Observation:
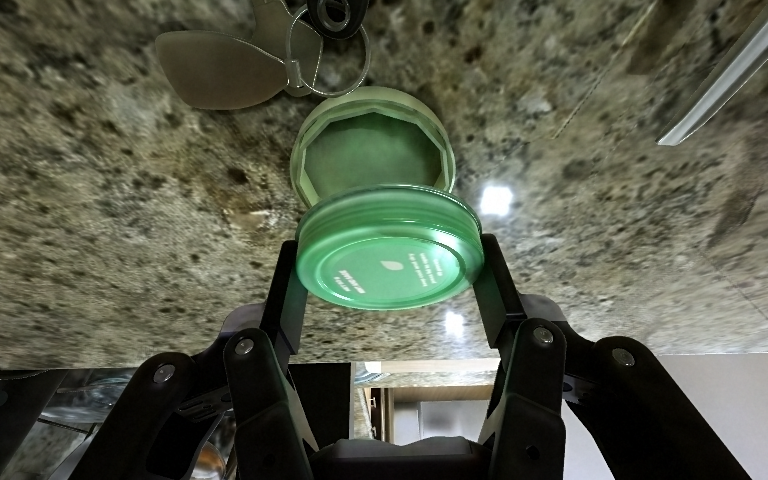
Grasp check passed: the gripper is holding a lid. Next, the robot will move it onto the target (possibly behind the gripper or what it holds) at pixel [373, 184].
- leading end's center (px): x=388, y=245
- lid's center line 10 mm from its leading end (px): x=389, y=267
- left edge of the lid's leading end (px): x=298, y=248
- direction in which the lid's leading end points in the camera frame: [-0.03, -0.83, 0.56]
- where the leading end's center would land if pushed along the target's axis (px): x=387, y=211
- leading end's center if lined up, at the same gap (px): x=373, y=218
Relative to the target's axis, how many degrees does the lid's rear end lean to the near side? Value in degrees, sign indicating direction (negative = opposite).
-9
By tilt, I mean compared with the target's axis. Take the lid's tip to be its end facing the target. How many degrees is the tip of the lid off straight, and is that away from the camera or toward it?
9°, toward the camera
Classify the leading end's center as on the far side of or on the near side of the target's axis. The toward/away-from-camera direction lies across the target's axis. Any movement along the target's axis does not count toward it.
far side
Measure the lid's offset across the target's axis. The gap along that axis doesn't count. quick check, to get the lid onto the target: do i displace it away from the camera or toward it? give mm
toward the camera, 14.9 mm
